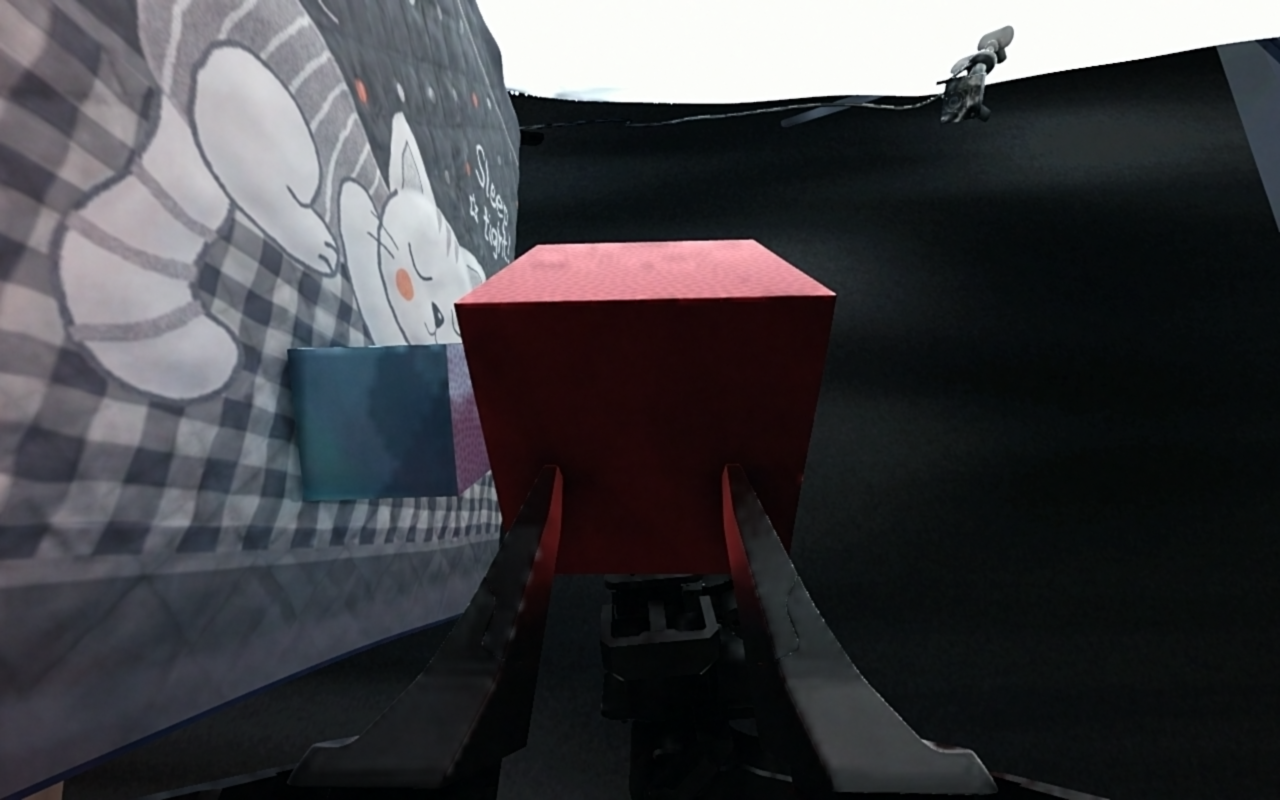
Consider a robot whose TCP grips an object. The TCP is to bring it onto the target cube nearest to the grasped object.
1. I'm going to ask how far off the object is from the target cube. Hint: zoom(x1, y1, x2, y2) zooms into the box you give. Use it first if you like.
zoom(250, 80, 860, 690)
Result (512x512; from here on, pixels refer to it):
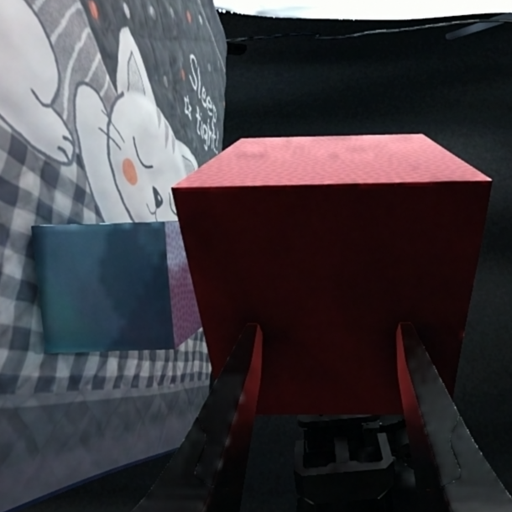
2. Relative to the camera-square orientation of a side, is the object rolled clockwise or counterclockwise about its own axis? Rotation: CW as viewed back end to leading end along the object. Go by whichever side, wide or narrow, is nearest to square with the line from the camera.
Counterclockwise
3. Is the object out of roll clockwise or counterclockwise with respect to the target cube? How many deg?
20° counterclockwise
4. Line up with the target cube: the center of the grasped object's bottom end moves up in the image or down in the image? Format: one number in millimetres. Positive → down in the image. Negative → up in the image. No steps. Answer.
8
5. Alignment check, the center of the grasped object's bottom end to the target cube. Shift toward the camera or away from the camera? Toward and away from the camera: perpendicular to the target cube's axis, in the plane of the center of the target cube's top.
Away
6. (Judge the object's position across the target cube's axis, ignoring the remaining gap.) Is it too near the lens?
Yes
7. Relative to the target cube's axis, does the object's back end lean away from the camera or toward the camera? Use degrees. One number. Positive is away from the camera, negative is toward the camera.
-1
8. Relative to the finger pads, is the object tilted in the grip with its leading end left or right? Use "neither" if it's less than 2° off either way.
Left
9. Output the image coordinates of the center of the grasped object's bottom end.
[231, 261]
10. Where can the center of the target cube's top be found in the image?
[193, 277]
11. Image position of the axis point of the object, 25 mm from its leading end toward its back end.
[282, 260]
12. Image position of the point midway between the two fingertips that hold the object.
[329, 327]
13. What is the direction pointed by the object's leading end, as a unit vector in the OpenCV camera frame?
[-1.00, 0.02, 0.02]
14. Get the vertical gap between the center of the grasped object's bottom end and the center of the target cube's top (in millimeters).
25
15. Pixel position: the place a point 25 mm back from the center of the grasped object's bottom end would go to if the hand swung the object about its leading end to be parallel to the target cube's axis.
[282, 260]
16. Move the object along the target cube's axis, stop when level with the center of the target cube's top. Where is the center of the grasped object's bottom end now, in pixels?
[181, 262]
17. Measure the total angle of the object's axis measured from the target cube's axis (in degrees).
1
